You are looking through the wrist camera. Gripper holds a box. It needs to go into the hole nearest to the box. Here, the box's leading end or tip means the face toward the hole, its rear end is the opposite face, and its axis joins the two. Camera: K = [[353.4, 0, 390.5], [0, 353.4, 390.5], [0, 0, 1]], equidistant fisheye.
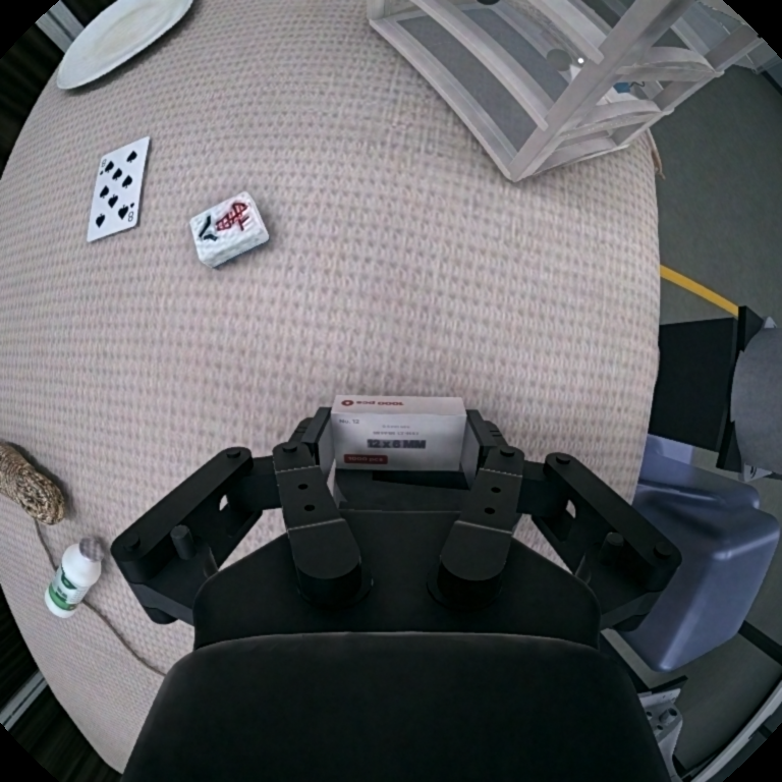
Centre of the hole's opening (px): (432, 477)
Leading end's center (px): (397, 460)
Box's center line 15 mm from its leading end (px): (398, 433)
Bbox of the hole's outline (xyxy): [372, 462, 492, 491]
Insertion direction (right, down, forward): [-0.15, 0.94, 0.31]
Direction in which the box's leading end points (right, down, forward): [-0.01, 0.88, 0.47]
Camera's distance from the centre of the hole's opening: 16.8 cm
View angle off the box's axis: 50°
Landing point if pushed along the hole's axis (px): (395, 470)
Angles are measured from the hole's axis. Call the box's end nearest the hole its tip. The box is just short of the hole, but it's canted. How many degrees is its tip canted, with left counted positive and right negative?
-6°
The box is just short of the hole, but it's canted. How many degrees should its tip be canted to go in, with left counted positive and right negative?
+6°
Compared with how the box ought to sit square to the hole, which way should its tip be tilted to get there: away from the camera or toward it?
Toward it
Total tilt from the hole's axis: 13°
